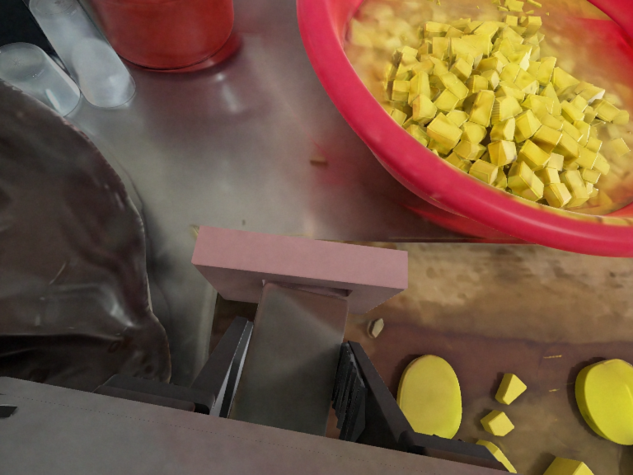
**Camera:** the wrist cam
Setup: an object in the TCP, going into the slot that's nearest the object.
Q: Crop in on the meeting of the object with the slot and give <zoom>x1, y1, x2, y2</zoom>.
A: <zoom>180, 190, 430, 440</zoom>
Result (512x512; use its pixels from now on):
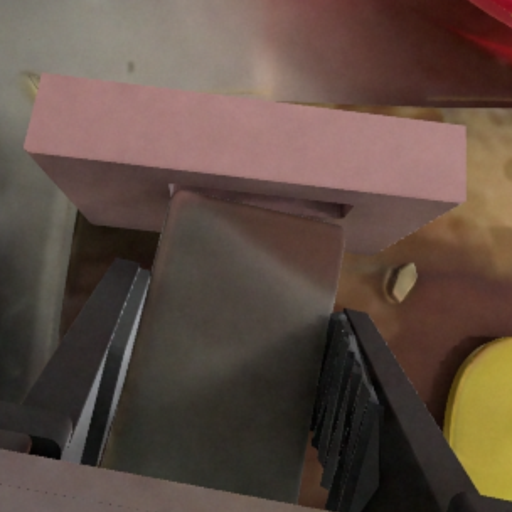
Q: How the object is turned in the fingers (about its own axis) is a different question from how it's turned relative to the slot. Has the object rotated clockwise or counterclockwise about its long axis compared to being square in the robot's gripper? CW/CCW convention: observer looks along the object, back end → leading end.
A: clockwise
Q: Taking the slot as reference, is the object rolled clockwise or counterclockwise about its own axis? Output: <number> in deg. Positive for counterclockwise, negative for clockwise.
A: -7
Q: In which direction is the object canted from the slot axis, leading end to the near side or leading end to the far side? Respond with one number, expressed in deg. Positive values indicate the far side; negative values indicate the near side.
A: -3
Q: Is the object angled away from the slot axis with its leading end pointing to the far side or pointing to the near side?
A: near side
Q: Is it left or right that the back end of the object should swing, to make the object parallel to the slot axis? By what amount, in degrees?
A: 6° right
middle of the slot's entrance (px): [260, 202]
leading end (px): [258, 209]
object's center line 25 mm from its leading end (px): [238, 304]
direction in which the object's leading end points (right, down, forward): [0.20, -0.93, 0.31]
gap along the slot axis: 2 mm
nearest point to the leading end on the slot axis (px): [259, 210]
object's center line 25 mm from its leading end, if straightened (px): [248, 306]
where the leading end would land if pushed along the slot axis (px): [259, 201]
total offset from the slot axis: 1 mm
